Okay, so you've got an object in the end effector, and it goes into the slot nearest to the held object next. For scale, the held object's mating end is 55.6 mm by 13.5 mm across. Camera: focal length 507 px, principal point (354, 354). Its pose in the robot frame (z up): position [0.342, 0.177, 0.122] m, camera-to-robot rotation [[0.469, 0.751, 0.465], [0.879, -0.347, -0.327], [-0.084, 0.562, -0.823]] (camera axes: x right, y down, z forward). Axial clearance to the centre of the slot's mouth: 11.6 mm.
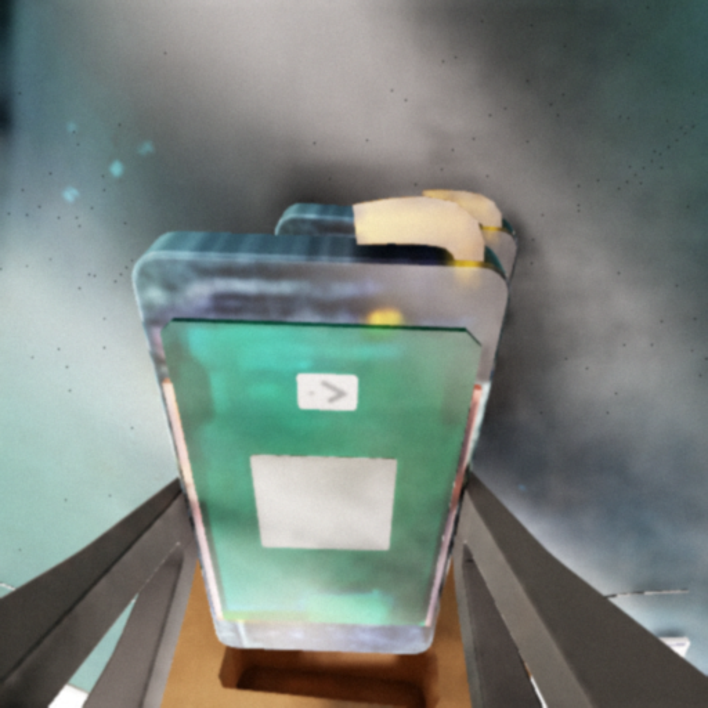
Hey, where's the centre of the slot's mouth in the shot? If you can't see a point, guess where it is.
(330, 662)
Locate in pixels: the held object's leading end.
(325, 631)
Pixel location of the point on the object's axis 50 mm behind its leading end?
(325, 511)
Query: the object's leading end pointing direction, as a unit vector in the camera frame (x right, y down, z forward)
[-0.03, 0.83, 0.56]
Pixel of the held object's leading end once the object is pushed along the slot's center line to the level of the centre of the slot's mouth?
(325, 651)
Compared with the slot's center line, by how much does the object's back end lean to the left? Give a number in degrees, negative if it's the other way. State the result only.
1
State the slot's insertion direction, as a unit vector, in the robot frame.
[0.86, -0.51, 0.00]
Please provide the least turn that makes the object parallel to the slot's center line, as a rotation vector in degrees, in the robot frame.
[0, 0, -1]
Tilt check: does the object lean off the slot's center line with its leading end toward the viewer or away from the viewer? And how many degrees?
0 deg
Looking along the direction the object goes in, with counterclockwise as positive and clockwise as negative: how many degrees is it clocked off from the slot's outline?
3°
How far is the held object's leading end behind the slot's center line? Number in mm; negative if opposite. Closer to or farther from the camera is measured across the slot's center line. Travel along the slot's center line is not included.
2.8
